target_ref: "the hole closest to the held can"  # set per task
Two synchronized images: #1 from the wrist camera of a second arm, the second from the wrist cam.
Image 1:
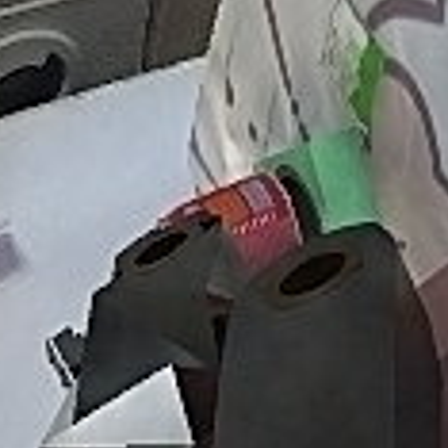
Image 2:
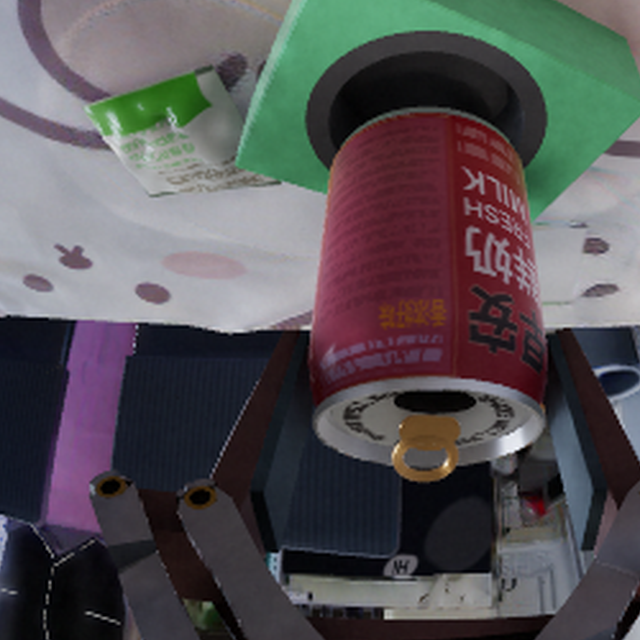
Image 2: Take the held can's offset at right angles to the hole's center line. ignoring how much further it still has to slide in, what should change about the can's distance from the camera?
make it closer
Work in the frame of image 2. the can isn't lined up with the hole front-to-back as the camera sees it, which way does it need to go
forward, toward the camera
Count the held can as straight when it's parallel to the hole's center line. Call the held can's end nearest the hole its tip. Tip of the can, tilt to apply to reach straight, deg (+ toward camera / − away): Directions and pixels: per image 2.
2°
